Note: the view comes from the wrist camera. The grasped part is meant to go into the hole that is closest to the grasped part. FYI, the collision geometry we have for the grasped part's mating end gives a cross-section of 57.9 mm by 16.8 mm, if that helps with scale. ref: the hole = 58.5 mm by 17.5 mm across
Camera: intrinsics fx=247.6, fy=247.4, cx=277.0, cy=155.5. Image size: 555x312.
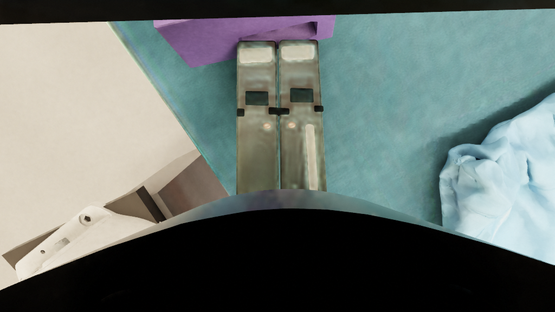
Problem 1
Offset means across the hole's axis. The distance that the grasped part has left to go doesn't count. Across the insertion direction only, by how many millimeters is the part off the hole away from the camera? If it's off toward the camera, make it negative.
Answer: +2.3 mm

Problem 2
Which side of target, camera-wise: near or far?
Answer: Far.

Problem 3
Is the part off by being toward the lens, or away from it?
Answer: Away from the lens, 2.3 mm.

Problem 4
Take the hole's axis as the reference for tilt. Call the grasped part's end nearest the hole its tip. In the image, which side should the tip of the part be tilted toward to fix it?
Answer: Left

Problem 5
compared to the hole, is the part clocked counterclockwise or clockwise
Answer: clockwise

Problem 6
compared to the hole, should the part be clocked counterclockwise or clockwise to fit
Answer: counterclockwise
